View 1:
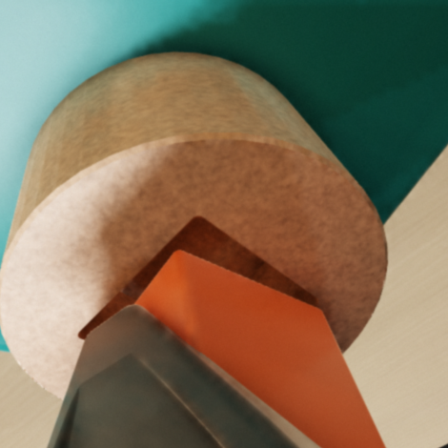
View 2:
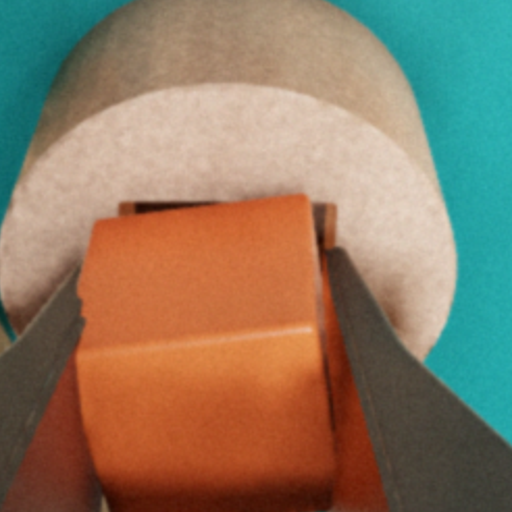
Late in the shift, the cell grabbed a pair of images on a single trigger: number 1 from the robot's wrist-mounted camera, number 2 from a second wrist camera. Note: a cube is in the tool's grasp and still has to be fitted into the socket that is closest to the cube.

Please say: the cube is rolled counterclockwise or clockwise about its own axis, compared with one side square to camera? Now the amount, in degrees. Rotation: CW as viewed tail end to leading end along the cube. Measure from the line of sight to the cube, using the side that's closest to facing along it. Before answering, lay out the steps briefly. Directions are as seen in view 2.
Across its leading end, its midline runs from (117, 304) to (322, 279)
Square to the camera, that would run from (114, 285) to (322, 298)
So it's rolled about 13° counterclockwise
=> counterclockwise, 13 degrees
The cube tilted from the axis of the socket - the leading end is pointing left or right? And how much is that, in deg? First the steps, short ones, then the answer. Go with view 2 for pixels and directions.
Leading end at (219, 292)
20 mm back along its center line: (212, 386)
If it were straight, that would be at (215, 390)
The difference has a component of 2.4 px left
At about 7.98 px/mm, that's 2.4 / 7.98 = 0.3 mm
Its tail end leans asin(0.3 / 20) = 1° that way, so its leading end points right
=> right, 1 degree
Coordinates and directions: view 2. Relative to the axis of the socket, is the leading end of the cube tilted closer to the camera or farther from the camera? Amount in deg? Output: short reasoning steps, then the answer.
Leading end at (219, 292)
20 mm back along its center line: (212, 386)
If it were straight, that would be at (215, 390)
The difference has a component of 4.2 px closer to the camera
At about 5.83 px/mm, that's 4.2 / 5.83 = 0.7 mm
Its tail end leans asin(0.7 / 20) = 2° that way, so its leading end points farther from the camera
=> farther, 2 degrees
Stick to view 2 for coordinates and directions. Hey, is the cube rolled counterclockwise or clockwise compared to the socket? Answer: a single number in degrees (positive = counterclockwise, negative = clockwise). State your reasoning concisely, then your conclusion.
Across its leading end, its midline runs from (117, 304) to (322, 279)
Matched to the socket, that would run from (114, 291) to (323, 293)
So it's rolled about 9° counterclockwise
=> +9
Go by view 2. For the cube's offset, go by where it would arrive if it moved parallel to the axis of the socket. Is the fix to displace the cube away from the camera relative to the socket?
Yes
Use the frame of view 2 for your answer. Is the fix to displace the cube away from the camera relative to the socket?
Yes
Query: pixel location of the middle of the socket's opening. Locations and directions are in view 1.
(200, 318)
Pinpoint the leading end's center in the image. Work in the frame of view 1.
(202, 336)
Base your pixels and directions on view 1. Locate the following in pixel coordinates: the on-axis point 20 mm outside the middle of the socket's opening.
(223, 420)
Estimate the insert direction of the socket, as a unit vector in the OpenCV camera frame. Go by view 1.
[-0.14, -0.64, 0.75]
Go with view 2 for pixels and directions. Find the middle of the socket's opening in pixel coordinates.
(228, 289)
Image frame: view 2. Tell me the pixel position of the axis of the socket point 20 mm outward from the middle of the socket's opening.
(225, 385)
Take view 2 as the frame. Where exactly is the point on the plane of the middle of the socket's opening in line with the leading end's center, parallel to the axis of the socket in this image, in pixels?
(219, 281)
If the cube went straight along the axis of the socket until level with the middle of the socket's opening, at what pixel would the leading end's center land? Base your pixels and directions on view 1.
(199, 326)
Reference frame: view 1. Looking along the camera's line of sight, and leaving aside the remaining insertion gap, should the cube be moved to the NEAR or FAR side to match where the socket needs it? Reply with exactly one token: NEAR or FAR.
NEAR
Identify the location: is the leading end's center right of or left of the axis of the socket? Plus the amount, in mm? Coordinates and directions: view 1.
left, 0.4 mm
